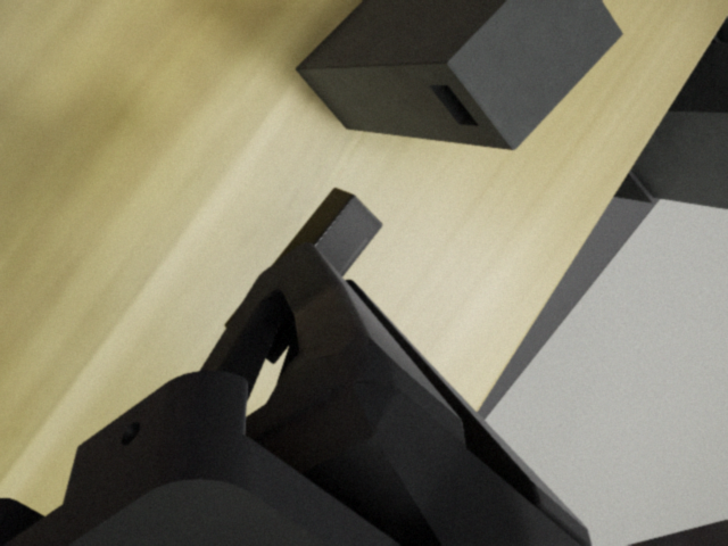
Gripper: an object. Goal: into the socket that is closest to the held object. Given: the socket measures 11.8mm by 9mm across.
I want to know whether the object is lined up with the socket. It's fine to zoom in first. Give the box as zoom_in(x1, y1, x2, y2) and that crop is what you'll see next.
zoom_in(270, 40, 530, 300)
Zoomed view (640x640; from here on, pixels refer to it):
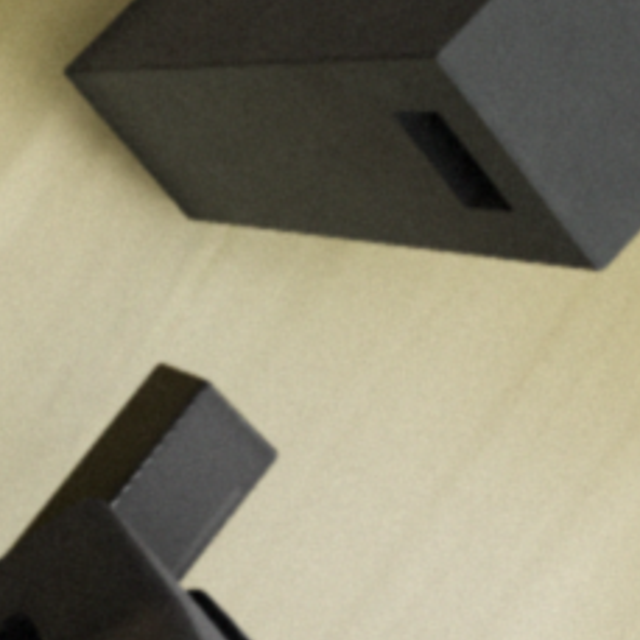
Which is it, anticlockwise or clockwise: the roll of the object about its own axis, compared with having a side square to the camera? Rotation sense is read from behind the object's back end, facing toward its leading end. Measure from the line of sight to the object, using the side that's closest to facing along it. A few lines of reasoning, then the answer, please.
Across its leading end, its midline runs from [182, 368] to [256, 444]
Square to the camera, that would run from [171, 368] to [269, 446]
So it's rolled about 33° clockwise
Answer: Clockwise
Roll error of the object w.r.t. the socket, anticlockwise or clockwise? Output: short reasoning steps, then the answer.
Across its leading end, its midline runs from [182, 368] to [256, 444]
Matched to the socket, that would run from [177, 366] to [262, 446]
So it's rolled about 11° clockwise
Answer: Clockwise
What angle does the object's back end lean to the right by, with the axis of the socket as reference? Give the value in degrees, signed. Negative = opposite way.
5
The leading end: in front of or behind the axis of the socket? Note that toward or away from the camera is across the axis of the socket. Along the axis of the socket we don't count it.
Behind
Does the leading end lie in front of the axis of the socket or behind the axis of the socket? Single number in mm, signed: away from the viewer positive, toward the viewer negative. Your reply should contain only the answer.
2.7
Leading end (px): [220, 407]
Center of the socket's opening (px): [451, 161]
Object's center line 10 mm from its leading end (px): [151, 494]
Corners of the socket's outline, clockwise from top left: [389, 111], [437, 111], [514, 211], [465, 207]
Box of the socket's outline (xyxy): [389, 111, 514, 211]
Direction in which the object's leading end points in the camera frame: [0.61, -0.78, 0.14]
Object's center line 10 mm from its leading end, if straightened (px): [143, 487]
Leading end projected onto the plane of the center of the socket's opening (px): [446, 170]
